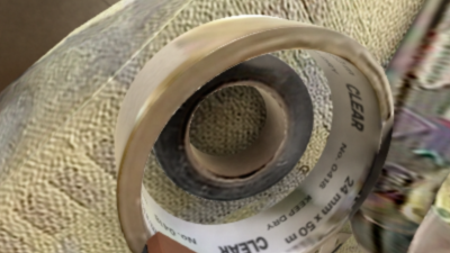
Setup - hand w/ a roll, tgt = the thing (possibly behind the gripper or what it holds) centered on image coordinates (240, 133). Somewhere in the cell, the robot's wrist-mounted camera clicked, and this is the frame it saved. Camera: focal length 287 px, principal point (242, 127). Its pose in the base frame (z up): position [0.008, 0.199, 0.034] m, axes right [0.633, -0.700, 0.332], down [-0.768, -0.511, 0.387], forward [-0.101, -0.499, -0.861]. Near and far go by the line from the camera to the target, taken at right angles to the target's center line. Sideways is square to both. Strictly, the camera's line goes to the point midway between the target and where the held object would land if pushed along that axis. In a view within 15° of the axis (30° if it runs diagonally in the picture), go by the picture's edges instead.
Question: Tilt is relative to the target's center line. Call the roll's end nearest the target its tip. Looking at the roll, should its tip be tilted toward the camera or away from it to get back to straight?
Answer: away
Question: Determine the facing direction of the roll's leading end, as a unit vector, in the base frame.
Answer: [0.01, 0.06, -1.00]
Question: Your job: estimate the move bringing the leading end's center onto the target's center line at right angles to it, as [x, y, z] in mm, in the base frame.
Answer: [0.8, 0.1, 0.0]
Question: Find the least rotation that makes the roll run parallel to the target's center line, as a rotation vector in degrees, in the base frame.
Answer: [-4, 1, 0]
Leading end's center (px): (244, 142)
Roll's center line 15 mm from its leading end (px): (260, 162)
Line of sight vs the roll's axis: 37°
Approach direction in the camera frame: [-0.33, -0.39, 0.86]
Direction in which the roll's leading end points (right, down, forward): [-0.37, -0.43, 0.83]
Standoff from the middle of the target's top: 7 mm
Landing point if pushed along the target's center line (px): (239, 135)
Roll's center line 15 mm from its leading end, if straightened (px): (258, 160)
